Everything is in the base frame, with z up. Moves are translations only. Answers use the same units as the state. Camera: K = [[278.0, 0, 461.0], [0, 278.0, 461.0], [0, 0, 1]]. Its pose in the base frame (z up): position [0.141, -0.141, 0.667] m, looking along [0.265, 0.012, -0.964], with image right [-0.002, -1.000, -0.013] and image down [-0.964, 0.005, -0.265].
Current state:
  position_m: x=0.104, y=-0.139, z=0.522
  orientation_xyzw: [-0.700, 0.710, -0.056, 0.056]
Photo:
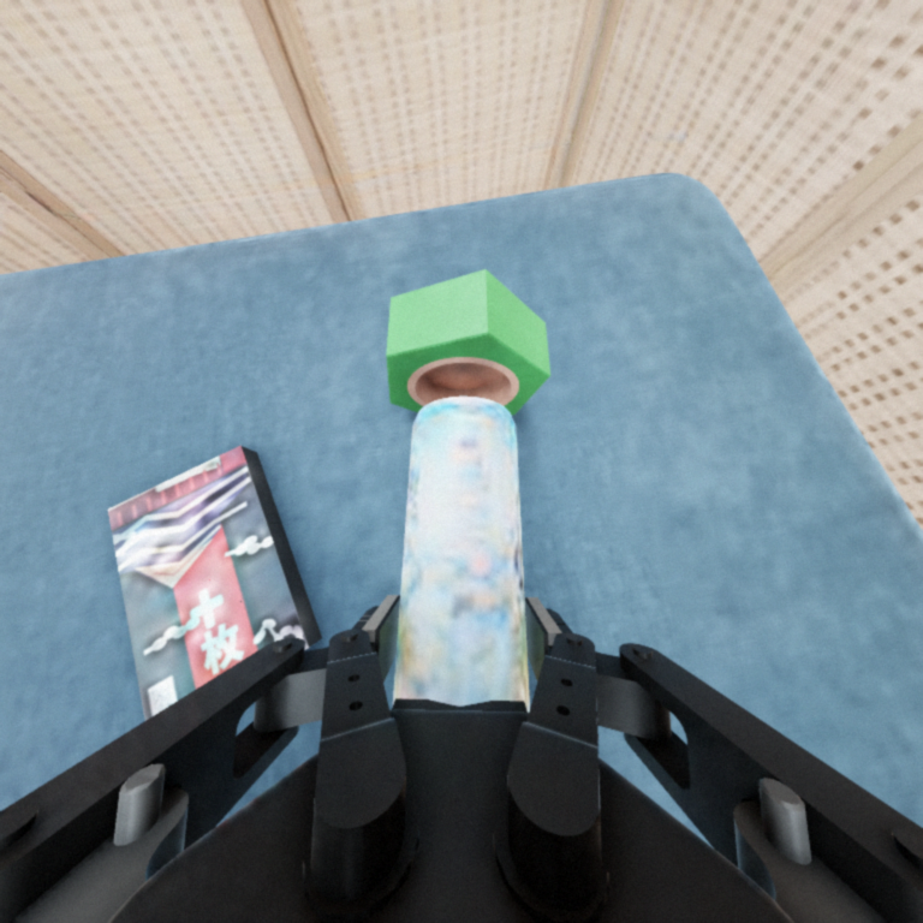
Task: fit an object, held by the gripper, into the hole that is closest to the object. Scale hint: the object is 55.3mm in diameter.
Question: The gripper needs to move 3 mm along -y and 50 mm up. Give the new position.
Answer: x=0.104, y=-0.142, z=0.572
